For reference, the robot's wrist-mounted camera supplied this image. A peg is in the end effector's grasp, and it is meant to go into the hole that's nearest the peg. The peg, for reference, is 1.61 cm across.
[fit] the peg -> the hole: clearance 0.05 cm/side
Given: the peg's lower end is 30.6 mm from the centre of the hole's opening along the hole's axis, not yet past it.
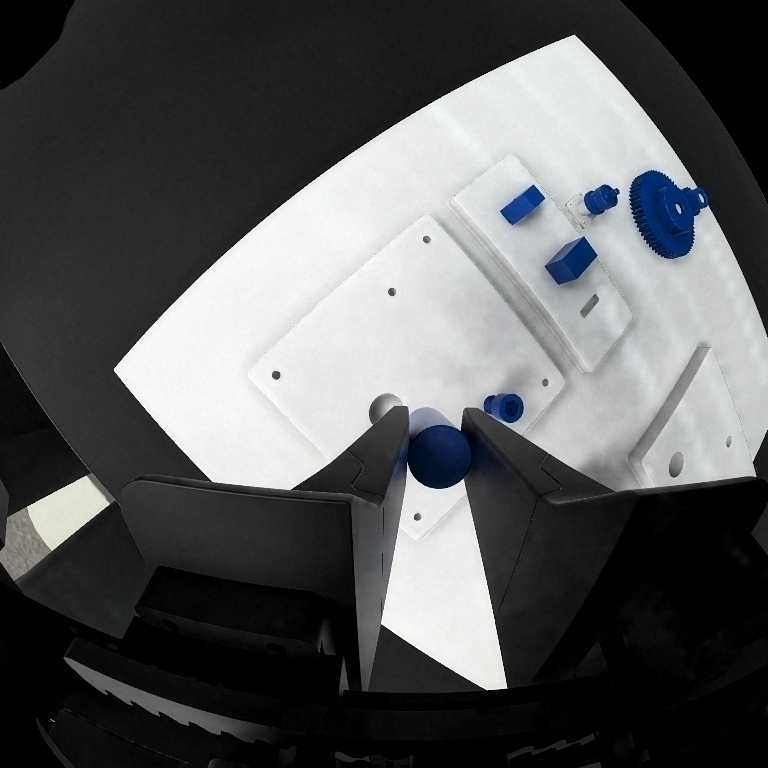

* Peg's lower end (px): (425, 429)
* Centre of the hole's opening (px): (388, 413)
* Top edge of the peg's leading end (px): (426, 407)
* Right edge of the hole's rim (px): (408, 412)
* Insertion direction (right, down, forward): [-0.18, -0.04, 0.98]
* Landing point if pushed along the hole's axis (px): (406, 418)
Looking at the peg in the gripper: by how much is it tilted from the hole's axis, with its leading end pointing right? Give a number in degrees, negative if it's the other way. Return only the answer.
12
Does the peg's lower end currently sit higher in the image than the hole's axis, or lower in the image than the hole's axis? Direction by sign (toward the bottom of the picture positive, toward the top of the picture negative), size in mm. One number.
3
